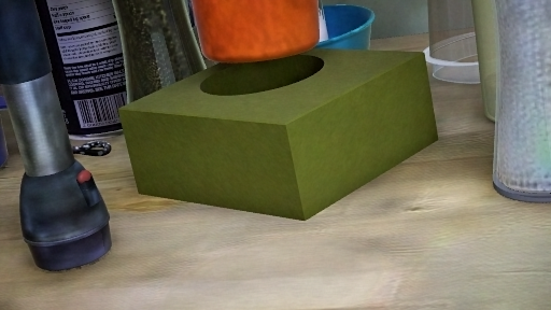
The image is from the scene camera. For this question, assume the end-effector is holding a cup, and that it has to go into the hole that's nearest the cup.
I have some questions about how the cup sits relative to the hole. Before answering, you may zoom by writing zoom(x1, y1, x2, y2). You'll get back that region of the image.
zoom(120, 0, 360, 240)
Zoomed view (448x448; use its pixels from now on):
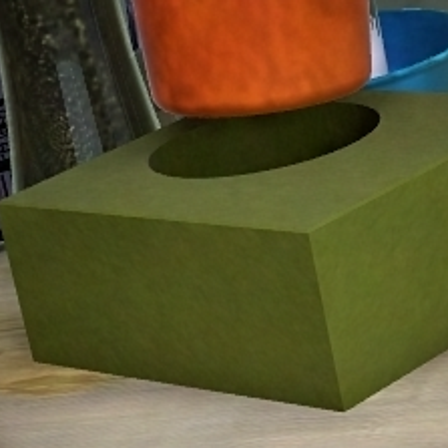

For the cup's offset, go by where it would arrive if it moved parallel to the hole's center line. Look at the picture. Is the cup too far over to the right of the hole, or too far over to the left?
right

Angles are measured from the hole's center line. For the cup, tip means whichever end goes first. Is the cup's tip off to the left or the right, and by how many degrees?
The left, 4°

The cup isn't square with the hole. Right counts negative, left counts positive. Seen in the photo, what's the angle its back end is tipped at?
-4°

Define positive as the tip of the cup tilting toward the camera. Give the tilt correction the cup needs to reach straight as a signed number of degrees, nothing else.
-5

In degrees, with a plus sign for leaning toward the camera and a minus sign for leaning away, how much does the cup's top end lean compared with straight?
-5°

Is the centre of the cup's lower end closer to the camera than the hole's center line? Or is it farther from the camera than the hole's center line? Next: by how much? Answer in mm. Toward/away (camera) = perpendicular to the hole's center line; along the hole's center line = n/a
Unclear from this view: probably between 5.0 mm closer and 5.0 mm farther. I'd look again from closer, or from another side.

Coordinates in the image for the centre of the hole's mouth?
[263, 138]

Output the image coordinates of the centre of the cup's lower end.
[263, 98]

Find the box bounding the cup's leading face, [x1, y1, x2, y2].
[161, 78, 366, 119]

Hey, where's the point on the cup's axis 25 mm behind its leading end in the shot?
[253, 15]

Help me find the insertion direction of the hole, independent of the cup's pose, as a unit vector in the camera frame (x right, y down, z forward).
[0.19, 0.93, 0.32]

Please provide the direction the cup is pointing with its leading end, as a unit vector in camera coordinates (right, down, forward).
[0.12, 0.96, 0.24]

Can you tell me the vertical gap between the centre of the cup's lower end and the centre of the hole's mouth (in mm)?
11.5 mm

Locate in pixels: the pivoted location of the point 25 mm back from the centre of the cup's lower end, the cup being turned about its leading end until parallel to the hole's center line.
[247, 17]

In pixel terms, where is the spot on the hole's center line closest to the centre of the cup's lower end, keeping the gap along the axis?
[256, 102]

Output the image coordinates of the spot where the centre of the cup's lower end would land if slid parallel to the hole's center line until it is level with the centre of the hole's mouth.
[271, 135]
